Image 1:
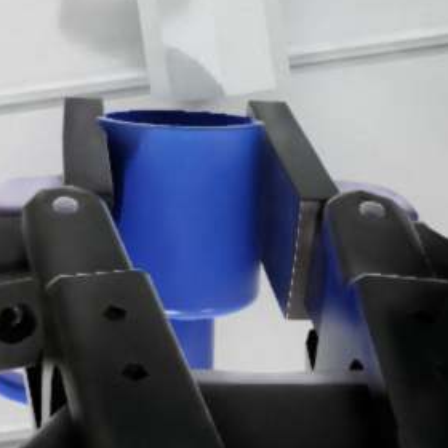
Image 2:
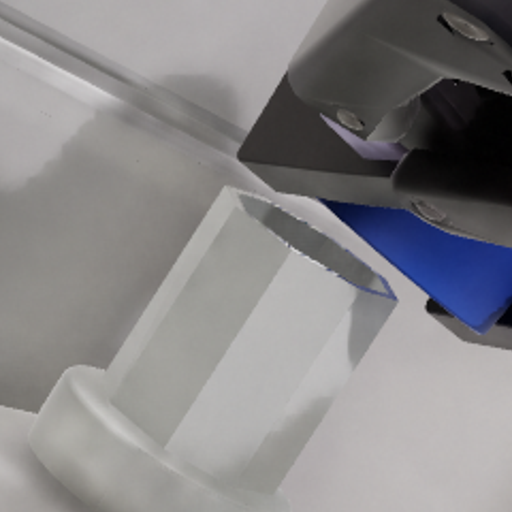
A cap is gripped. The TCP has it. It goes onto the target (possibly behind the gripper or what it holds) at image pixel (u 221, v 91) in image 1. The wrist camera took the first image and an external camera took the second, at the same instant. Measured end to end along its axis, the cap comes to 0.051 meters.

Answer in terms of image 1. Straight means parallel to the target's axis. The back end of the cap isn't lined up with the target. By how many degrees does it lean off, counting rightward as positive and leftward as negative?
-9.5°
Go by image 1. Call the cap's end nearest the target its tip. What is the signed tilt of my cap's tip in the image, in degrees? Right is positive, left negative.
9.5°
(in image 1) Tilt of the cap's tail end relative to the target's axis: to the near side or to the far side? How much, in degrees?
far side, 0.3°
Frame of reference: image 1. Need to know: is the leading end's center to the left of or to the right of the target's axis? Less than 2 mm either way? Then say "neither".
left
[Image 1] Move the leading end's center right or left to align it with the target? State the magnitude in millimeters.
right, 8.2 mm
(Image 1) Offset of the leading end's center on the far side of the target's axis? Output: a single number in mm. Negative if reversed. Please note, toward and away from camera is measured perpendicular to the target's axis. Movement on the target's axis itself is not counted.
-3.5
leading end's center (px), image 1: (179, 117)
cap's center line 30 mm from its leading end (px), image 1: (175, 288)
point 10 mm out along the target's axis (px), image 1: (229, 146)
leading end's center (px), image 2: (387, 255)
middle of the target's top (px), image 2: (311, 242)
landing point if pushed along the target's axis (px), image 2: (373, 278)
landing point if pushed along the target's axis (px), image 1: (176, 99)
